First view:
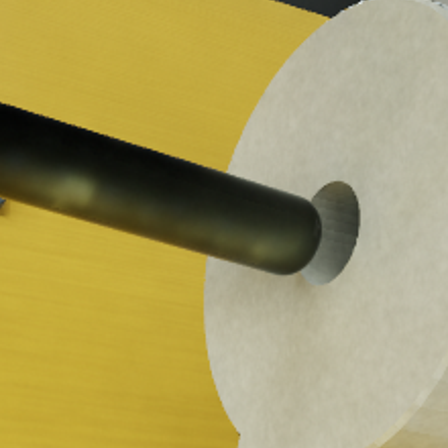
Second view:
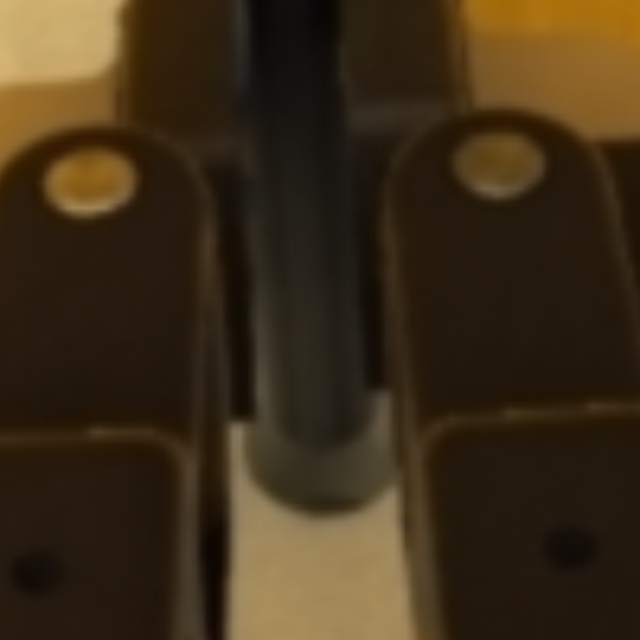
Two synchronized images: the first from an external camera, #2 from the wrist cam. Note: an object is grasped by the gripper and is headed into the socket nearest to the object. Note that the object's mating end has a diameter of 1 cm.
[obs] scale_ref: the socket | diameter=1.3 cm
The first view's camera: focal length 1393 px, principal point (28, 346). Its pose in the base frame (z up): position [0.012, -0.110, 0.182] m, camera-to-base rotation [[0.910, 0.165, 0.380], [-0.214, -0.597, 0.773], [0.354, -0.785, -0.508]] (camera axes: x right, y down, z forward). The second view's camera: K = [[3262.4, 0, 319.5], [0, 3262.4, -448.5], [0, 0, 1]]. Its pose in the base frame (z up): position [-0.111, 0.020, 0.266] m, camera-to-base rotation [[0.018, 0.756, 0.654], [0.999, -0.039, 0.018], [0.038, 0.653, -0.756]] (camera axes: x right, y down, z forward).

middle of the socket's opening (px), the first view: (327, 233)
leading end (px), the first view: (306, 241)
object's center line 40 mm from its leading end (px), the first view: (17, 155)
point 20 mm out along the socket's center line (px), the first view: (185, 199)
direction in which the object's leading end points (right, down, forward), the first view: [0.88, 0.20, 0.43]
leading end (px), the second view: (323, 409)
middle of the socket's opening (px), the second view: (325, 443)
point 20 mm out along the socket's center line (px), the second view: (321, 287)
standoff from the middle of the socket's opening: 2 mm
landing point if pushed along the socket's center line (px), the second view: (323, 425)
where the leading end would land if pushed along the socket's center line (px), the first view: (321, 244)
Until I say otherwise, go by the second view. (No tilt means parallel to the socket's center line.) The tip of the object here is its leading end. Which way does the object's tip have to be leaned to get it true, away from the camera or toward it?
Toward
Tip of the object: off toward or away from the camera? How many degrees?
Away, 4°
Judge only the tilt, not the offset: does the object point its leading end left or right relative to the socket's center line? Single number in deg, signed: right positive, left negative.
+1
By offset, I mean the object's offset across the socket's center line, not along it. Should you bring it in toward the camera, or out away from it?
In toward the camera
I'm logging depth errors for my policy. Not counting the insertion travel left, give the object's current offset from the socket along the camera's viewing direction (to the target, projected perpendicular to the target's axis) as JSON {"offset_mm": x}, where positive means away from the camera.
{"offset_mm": 2}
